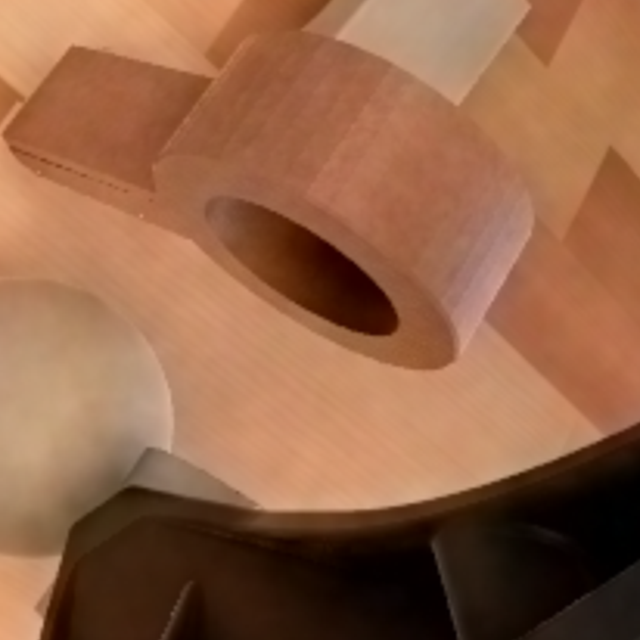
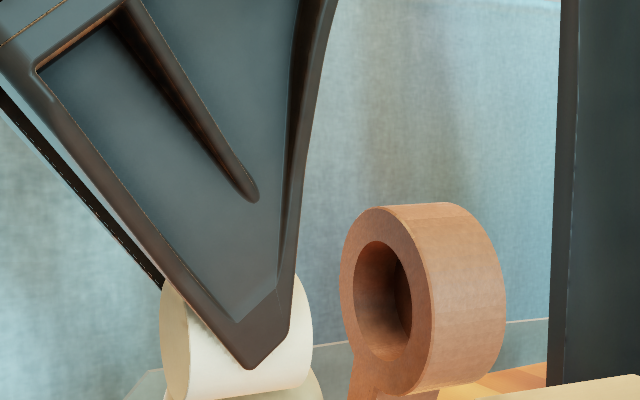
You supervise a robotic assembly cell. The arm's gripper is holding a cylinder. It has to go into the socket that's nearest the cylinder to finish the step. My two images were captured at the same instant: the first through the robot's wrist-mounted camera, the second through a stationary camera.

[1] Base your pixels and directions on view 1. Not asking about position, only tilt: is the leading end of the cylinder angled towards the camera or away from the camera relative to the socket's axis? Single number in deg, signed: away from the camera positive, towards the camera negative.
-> 1

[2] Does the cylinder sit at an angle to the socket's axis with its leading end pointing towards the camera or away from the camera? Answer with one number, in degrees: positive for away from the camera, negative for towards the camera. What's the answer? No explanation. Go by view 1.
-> 1

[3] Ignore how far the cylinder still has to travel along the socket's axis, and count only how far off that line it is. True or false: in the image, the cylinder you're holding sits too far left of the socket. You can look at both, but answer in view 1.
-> False

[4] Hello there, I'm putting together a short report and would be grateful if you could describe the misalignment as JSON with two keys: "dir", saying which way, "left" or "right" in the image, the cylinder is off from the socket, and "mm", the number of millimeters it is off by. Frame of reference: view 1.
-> {"dir": "right", "mm": 10.4}

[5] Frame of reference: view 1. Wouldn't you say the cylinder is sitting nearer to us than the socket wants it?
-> No

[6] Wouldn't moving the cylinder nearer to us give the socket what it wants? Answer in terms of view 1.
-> Yes

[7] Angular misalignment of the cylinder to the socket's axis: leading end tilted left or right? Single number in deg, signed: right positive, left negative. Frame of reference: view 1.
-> 0
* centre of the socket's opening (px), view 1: (299, 269)
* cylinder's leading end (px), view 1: (231, 503)
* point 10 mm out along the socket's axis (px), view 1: (261, 325)
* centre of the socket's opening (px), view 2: (380, 300)
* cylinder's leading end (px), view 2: (289, 326)
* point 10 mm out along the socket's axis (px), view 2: (347, 304)
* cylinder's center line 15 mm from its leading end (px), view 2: (229, 332)
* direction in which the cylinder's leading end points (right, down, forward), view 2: [0.91, -0.03, 0.41]
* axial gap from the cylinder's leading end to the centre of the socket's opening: 32.2 mm
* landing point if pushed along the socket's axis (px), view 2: (404, 311)
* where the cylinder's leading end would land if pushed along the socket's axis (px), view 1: (352, 320)
